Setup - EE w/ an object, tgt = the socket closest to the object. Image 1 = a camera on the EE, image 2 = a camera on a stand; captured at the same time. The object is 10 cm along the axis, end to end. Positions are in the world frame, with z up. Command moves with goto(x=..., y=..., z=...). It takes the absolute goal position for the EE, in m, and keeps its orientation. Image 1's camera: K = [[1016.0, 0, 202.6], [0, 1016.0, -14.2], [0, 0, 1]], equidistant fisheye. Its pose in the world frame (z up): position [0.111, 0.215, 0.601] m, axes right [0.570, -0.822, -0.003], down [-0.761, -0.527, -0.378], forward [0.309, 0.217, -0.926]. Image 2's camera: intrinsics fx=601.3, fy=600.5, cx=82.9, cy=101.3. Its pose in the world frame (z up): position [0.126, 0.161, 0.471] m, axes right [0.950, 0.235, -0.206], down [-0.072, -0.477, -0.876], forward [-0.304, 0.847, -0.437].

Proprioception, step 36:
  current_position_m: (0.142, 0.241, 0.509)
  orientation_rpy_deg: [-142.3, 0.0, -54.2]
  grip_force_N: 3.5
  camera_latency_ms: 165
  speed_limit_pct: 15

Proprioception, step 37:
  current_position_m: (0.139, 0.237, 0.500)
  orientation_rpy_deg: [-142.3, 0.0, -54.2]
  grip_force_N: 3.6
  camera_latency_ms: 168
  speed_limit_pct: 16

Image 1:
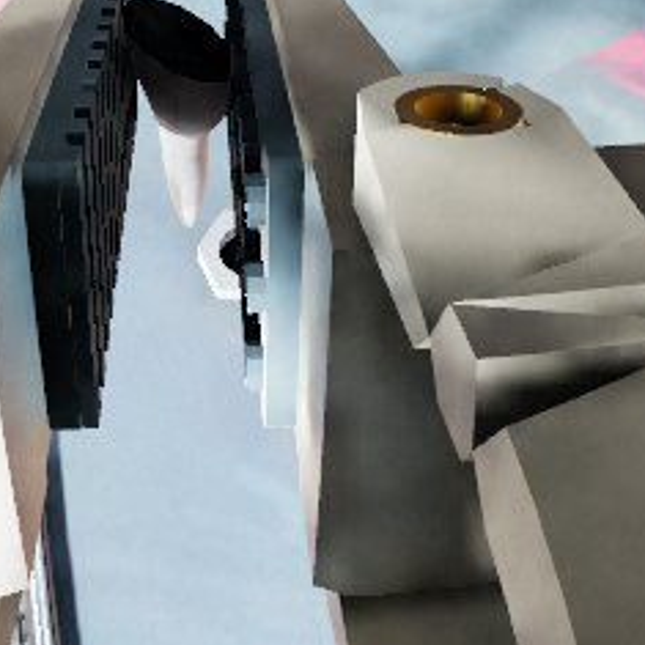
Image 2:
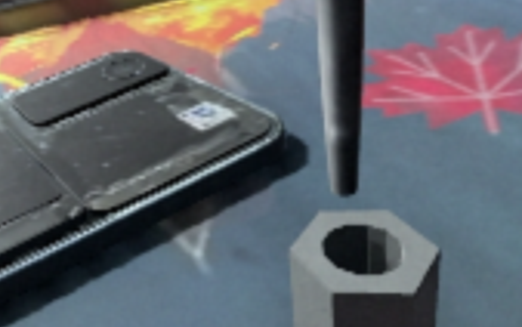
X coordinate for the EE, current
0.139 m

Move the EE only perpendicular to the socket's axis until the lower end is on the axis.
goto(x=0.140, y=0.225, z=0.500)

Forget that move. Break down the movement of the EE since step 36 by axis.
(-0.003, -0.004, -0.009)

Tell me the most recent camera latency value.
168 ms
